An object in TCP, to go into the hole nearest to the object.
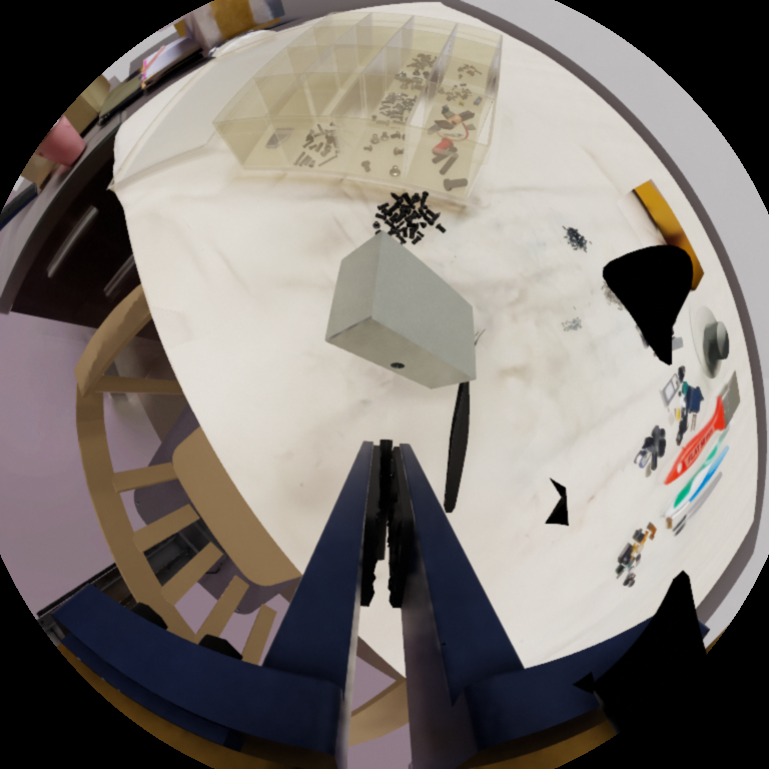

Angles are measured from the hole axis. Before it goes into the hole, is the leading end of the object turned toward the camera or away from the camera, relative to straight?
toward
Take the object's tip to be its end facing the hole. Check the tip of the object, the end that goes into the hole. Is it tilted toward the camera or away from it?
Toward the camera
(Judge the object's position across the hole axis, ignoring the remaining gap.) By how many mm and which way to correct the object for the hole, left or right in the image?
2.1 mm right
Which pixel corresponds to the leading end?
[386, 439]
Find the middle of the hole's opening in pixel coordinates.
[397, 365]
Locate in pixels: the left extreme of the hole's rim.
[390, 365]
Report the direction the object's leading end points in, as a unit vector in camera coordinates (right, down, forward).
[0.07, -0.97, 0.25]
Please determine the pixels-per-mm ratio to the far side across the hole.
1.0
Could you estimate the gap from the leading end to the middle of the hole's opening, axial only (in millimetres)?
29.6
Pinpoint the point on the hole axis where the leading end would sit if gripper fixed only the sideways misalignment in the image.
[392, 440]
